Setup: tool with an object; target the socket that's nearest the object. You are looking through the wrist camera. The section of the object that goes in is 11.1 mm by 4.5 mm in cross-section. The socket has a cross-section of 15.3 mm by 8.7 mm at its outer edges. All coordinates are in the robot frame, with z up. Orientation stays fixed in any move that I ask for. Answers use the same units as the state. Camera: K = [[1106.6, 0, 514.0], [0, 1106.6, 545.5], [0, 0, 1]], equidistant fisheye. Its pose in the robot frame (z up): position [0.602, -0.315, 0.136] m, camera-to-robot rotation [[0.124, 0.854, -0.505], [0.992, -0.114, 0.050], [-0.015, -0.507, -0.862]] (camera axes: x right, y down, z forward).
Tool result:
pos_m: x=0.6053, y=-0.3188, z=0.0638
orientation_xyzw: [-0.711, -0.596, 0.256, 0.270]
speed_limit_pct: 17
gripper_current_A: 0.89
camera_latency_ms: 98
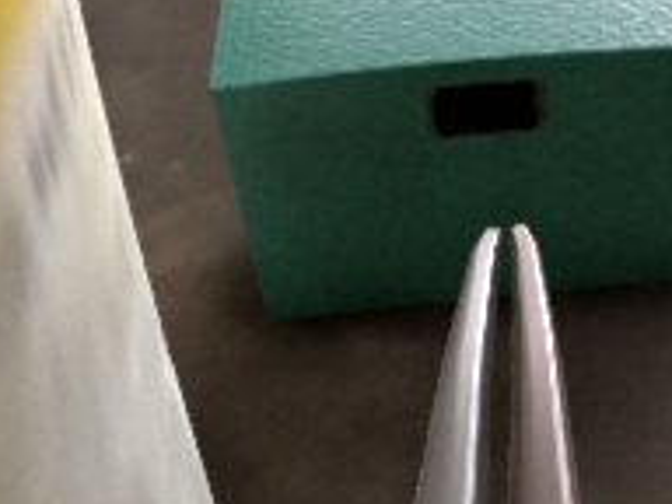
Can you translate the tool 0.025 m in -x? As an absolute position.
x=0.5803, y=-0.3188, z=0.0638

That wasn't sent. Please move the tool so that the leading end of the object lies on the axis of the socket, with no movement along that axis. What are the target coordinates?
x=0.6053, y=-0.3180, z=0.0610
